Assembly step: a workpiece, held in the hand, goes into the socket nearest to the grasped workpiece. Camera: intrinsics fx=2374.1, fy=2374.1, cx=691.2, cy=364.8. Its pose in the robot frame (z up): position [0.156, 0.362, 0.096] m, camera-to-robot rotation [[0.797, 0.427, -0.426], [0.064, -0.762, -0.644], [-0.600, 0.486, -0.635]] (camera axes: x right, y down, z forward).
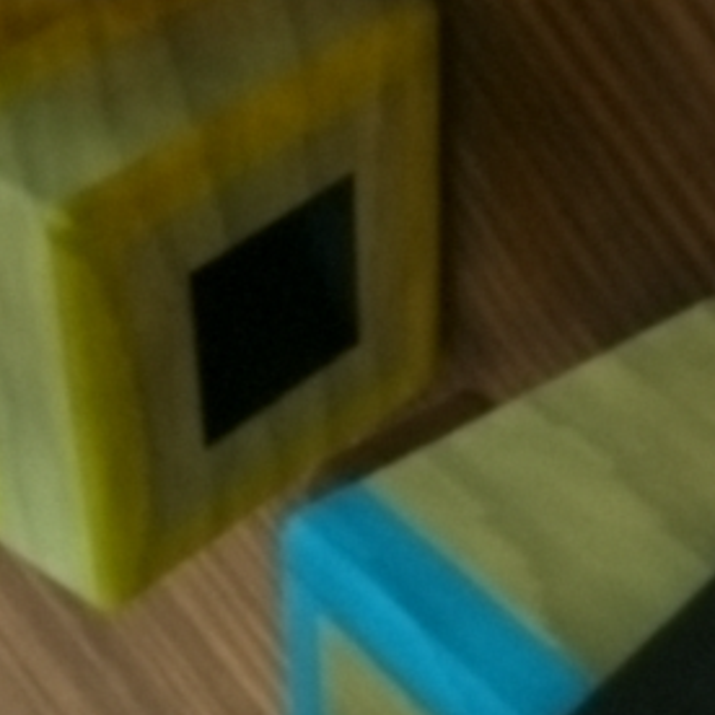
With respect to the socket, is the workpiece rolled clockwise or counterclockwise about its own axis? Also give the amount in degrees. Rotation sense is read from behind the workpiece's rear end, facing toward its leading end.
clockwise, 1°

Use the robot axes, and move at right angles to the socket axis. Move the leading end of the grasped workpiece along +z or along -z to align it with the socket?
-z

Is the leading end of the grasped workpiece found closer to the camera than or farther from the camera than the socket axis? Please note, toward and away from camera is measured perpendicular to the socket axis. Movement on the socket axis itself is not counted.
farther

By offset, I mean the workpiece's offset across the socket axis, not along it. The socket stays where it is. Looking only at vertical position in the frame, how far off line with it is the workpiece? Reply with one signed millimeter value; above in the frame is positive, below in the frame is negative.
-6.3 mm

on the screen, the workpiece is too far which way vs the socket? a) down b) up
a

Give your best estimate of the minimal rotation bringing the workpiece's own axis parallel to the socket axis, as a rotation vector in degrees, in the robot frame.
[0, 10, 0]

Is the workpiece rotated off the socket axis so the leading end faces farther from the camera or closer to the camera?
farther

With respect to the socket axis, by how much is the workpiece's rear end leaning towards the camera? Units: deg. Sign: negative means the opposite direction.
7

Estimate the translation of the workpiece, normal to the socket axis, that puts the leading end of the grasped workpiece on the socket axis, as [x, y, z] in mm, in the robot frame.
[0.0, 7.8, -1.9]

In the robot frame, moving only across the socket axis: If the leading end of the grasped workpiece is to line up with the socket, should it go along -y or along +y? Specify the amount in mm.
+y, 7.8 mm

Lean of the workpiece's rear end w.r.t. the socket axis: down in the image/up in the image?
down

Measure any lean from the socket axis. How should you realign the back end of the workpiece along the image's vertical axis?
Tilt it up

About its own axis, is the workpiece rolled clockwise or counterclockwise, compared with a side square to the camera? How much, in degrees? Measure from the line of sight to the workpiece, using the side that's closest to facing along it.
clockwise, 33°

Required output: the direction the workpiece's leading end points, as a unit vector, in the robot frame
[-0.98, -0.01, -0.17]
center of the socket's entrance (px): [279, 311]
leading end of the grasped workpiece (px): [384, 492]
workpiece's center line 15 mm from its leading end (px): [542, 629]
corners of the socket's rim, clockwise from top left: [188, 273], [355, 168], [361, 344], [204, 453]
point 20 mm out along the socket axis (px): [527, 454]
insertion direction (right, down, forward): [-0.80, -0.43, 0.43]
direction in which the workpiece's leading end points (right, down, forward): [-0.68, -0.50, 0.53]
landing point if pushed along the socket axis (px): [264, 419]
